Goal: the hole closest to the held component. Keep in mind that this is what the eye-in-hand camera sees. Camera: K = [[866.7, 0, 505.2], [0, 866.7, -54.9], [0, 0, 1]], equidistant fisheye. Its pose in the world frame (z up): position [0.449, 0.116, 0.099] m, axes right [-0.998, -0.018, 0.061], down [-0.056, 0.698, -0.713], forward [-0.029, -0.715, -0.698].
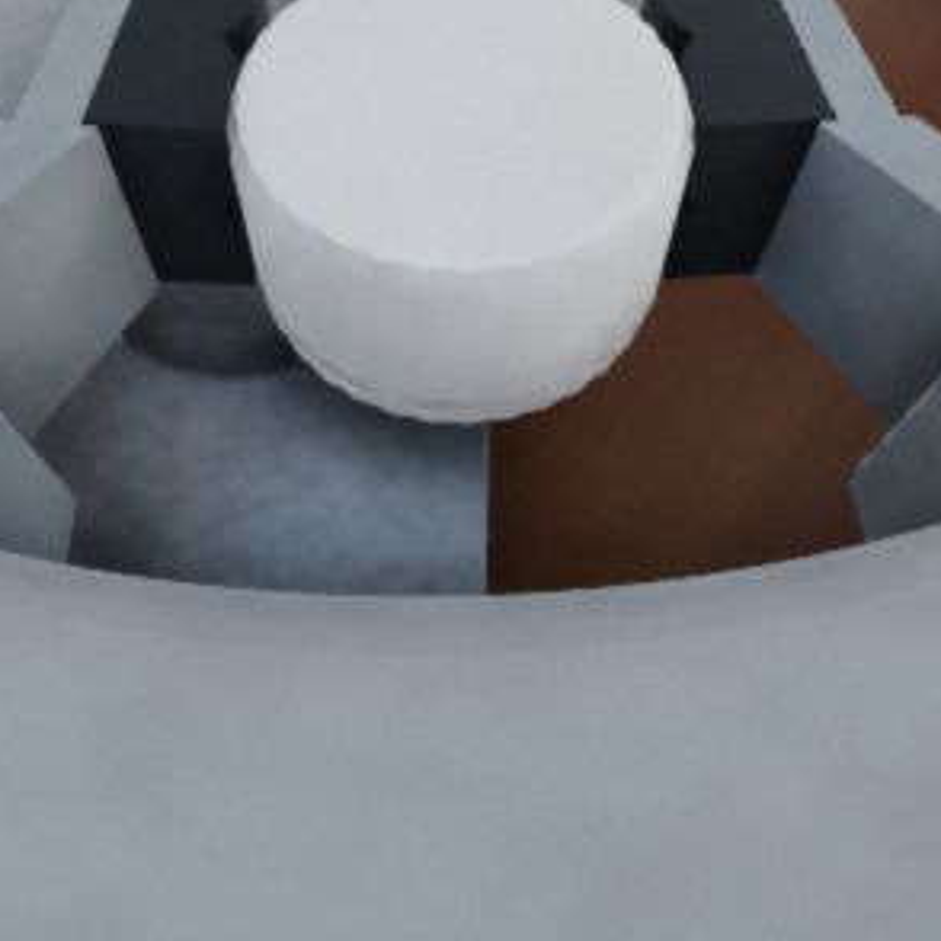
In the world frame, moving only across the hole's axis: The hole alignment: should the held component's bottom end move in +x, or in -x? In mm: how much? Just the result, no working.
21.3 mm +x

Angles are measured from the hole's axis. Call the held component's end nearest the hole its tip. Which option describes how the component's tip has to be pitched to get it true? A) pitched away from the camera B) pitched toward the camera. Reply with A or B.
A

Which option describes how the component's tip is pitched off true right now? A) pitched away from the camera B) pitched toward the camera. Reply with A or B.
B

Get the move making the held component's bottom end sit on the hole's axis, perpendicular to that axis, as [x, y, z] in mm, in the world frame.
[21.3, -6.0, 0.0]

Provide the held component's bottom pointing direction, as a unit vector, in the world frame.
[-0.01, 0.17, -0.99]

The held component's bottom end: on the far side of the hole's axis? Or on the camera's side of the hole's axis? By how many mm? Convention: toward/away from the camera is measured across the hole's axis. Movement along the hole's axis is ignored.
12.5 mm to the camera's side

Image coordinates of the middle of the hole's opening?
[232, 212]

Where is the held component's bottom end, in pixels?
[458, 246]

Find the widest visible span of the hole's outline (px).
337

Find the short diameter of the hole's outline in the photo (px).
298

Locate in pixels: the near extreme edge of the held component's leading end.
[523, 418]

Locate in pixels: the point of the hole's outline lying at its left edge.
[69, 239]

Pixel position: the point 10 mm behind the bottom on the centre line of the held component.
[459, 164]

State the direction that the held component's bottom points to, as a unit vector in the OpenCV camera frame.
[-0.05, 0.82, 0.57]

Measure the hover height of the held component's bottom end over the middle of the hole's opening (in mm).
9.3

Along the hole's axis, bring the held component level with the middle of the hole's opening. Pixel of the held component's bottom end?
[456, 291]

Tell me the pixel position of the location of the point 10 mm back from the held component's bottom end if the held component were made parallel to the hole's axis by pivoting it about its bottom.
[460, 184]
